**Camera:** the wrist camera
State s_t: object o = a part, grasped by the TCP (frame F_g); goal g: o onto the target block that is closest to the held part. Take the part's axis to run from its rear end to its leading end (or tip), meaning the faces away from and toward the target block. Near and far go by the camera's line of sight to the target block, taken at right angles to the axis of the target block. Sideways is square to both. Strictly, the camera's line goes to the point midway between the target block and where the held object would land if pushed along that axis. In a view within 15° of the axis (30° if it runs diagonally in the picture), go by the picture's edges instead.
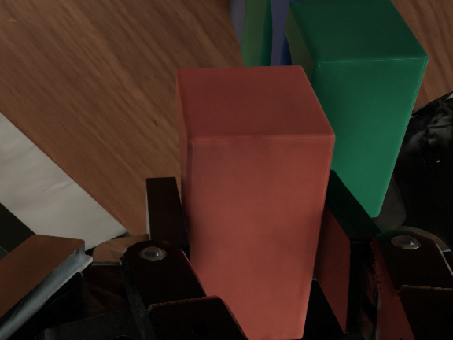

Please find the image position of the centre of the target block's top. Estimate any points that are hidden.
(351, 149)
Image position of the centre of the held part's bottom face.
(231, 169)
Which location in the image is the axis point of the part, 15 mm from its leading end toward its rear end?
(241, 207)
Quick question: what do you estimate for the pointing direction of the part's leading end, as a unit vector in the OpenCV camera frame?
[-0.04, -0.52, 0.85]
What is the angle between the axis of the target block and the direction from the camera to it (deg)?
48
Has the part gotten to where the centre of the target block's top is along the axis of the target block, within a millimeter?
no
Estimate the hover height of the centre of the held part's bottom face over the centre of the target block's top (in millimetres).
8.8
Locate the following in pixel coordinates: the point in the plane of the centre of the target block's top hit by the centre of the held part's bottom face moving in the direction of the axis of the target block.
(225, 145)
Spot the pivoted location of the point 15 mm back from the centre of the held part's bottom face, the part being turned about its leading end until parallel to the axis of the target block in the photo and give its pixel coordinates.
(243, 214)
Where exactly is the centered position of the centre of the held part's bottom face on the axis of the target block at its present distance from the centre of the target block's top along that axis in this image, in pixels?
(362, 172)
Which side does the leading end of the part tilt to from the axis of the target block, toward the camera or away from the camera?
away
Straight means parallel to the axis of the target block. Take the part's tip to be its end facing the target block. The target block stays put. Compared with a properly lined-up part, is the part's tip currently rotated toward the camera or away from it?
The tip is rotated 8° away from the camera.
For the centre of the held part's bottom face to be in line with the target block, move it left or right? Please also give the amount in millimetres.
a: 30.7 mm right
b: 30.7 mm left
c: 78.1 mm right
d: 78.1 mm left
a
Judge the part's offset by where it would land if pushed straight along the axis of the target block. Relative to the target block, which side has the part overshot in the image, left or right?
Left
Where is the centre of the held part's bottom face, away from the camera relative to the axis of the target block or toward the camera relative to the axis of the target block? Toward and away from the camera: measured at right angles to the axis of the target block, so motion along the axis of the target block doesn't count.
toward
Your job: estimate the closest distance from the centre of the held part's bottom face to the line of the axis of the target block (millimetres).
34.9
